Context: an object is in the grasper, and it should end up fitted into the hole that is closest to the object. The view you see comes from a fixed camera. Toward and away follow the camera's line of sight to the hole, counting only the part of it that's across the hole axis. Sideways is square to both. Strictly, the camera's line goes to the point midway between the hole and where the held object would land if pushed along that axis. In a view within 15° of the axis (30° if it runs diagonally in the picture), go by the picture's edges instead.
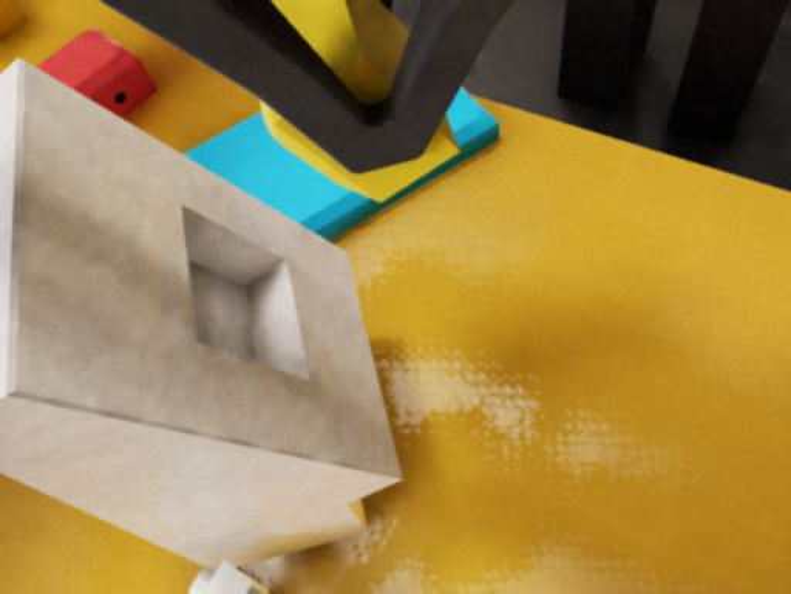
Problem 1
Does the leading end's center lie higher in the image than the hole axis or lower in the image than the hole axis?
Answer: higher
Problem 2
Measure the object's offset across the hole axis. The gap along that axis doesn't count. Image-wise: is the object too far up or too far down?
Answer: Too far up
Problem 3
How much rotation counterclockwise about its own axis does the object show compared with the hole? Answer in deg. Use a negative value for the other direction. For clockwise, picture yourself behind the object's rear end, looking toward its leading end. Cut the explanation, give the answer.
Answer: -1
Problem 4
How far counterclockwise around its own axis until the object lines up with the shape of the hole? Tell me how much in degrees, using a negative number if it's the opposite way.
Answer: 1
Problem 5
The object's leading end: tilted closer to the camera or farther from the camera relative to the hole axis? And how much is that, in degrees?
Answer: 0 degrees
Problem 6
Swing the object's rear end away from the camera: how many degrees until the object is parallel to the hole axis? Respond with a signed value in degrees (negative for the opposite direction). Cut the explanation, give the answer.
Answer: 0
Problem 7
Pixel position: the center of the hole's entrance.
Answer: (247, 295)
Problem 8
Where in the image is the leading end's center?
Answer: (299, 119)
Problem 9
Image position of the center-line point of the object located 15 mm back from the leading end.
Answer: (357, 77)
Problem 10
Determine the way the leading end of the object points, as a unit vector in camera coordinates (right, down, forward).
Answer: [-0.80, 0.46, 0.39]
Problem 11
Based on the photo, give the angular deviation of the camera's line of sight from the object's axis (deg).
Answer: 68
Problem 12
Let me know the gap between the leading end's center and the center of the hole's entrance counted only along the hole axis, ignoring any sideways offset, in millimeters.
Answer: 34.2
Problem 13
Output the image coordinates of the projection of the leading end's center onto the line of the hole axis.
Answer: (366, 220)
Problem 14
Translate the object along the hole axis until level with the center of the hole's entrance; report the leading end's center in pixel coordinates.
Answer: (183, 204)
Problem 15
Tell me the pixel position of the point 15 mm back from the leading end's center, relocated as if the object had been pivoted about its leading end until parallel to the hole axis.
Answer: (357, 77)
